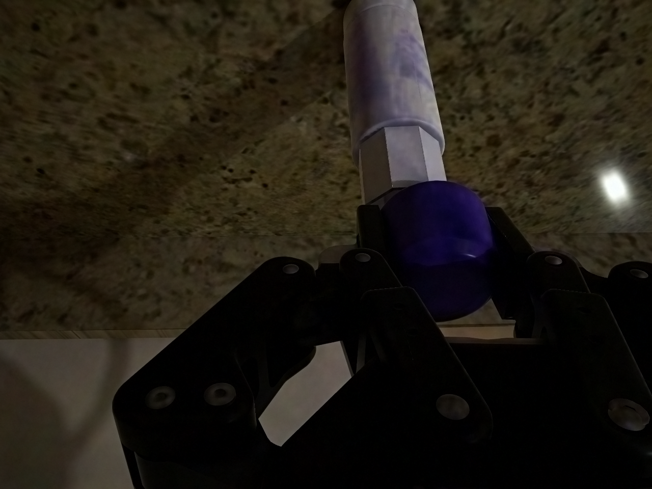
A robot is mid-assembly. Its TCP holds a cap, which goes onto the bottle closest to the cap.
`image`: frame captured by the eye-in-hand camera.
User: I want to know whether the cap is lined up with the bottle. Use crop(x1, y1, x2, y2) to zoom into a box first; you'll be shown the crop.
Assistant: crop(320, 110, 560, 350)
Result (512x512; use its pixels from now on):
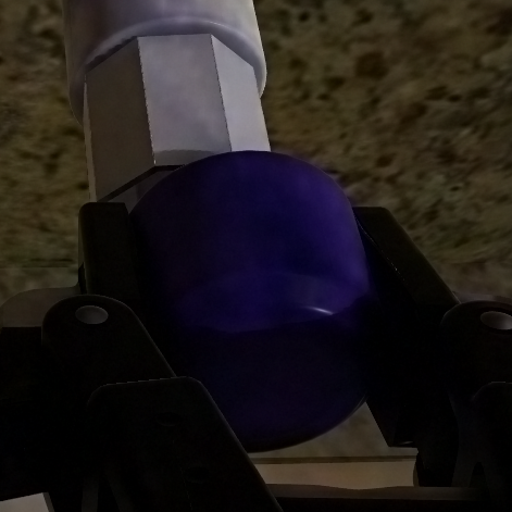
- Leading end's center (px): (233, 236)
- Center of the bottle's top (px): (184, 219)
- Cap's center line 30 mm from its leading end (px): (264, 382)
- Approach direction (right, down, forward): [-0.03, -0.85, 0.52]
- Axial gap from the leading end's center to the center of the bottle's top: 6.7 mm
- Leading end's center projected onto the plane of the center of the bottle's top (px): (227, 202)
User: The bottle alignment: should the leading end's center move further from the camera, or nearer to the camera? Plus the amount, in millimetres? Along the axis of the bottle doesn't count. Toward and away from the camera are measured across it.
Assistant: Further, 2.8 mm
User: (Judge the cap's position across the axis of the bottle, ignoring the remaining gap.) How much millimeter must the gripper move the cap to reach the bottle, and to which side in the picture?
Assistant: 7.3 mm to the left
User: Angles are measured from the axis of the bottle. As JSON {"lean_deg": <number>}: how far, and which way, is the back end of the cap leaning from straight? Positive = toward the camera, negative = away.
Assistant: {"lean_deg": 14}
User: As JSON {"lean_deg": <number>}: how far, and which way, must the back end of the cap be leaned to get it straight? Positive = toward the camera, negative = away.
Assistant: {"lean_deg": -14}
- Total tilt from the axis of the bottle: 14°
